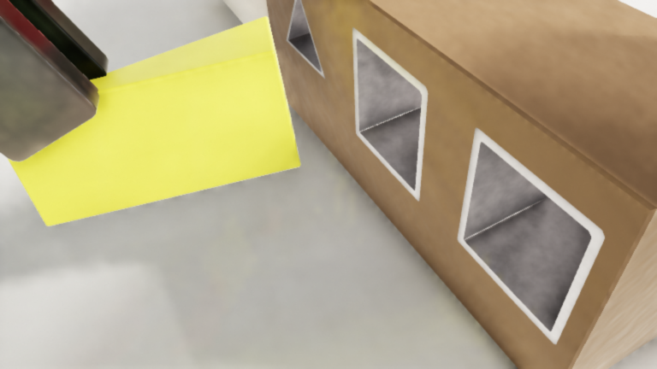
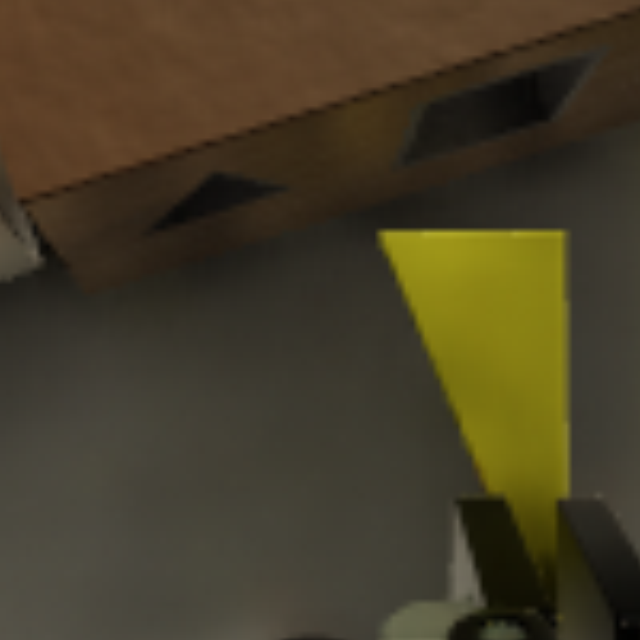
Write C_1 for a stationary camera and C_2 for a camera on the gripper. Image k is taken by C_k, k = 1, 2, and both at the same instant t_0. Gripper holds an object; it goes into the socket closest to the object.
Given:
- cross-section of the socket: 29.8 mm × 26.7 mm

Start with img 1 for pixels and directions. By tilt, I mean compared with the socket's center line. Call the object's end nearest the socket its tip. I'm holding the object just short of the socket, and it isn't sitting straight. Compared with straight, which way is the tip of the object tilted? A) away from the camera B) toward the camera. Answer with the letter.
B
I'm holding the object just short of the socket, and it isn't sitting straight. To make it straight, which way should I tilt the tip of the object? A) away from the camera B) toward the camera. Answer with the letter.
A
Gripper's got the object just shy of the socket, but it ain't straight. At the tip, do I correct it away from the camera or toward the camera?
Away
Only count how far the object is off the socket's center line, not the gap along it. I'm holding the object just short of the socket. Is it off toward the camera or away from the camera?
It's off away from the camera.
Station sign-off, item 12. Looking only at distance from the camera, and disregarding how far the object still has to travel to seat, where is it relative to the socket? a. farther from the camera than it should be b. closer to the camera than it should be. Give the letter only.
a
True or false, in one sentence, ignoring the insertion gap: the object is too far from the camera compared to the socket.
True, it is too far from the camera.
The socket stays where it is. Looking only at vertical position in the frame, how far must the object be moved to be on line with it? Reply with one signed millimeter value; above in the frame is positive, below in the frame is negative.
-14 mm
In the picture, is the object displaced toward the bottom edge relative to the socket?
No
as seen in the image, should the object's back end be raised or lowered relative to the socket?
it should be lowered.
